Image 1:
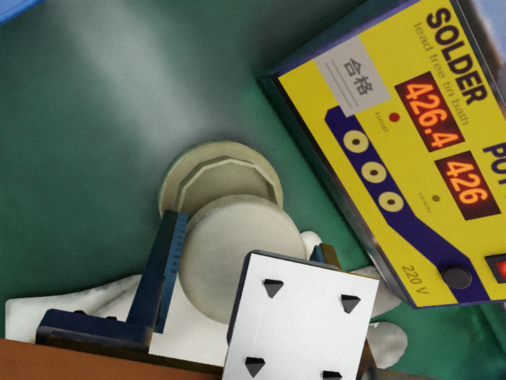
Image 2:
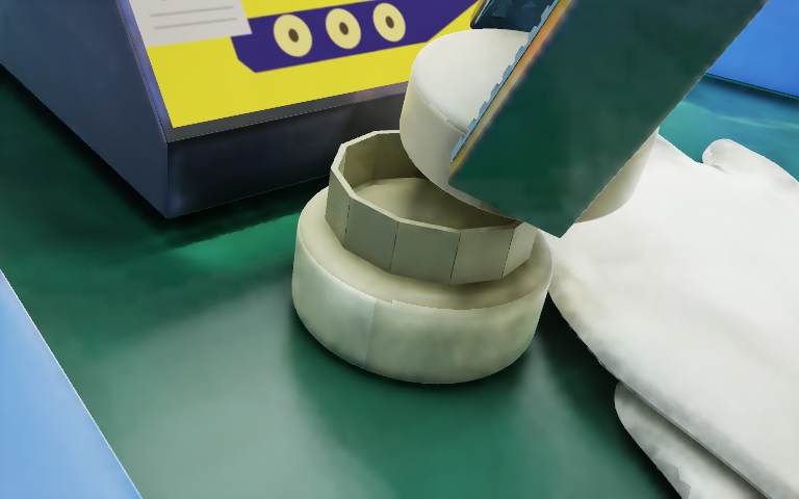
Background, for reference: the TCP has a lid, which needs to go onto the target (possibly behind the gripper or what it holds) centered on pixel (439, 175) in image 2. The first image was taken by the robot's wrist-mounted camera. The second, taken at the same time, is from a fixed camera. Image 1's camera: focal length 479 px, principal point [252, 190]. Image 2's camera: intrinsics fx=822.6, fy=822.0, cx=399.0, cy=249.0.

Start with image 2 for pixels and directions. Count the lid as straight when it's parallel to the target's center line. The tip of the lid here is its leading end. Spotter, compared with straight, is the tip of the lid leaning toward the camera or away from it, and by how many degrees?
Away from the camera, 8°
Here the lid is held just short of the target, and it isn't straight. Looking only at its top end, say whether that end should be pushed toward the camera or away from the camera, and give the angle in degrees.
Away from the camera, 8°
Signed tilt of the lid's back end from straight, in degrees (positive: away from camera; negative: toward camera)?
-8°
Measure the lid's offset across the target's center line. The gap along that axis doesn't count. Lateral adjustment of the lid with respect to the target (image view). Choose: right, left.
Left
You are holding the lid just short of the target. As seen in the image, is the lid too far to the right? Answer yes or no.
Yes
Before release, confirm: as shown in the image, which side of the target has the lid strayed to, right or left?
Right
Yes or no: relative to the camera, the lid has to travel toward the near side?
Yes
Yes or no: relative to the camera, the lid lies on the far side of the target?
Yes
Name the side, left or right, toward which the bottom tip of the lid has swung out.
left
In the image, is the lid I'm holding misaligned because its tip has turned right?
No
